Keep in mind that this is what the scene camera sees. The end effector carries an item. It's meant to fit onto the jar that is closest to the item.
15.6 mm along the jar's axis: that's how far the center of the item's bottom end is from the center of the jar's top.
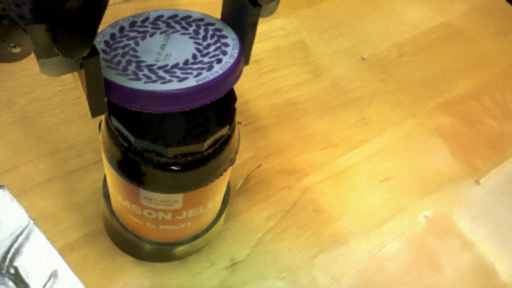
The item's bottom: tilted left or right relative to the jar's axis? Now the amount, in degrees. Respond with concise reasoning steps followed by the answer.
Bottom at (168, 63)
10 mm back along its center line: (165, 44)
If it were straight, that would be at (169, 47)
The difference has a component of 3.3 px left
At about 2.42 px/mm, that's 3.3 / 2.42 = 1.4 mm
Its top leans asin(1.4 / 10) = 8° that way, so its bottom points right
Answer: Right, 8°

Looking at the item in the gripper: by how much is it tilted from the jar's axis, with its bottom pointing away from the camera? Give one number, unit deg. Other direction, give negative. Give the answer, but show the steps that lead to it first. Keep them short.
Bottom at (168, 63)
10 mm back along its center line: (165, 44)
If it were straight, that would be at (169, 47)
The difference has a component of 4.3 px away from the camera
At about 1.76 px/mm, that's 4.3 / 1.76 = 2.4 mm
Its top leans asin(2.4 / 10) = 14° that way, so its bottom points towards the camera
Answer: -14

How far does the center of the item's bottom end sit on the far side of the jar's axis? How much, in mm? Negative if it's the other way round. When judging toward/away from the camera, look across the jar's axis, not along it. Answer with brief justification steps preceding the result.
Bottom at (168, 63), jar at (173, 93)
Gap along the axis ≈ 15.6 mm
Pushed straight on, it lands at (167, 86)
Its miss has a component of 6.5 px away from the camera
Scale that way ≈ 1.7 px/mm
Offset = 6.5 / 1.7 = 3.8 mm
Answer: 3.8

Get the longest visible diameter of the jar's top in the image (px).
130 px

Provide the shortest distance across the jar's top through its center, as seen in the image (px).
101 px

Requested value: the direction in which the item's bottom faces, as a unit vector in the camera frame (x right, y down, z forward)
[-0.03, 0.71, 0.70]

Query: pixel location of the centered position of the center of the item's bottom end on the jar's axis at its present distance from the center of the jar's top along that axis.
(174, 71)
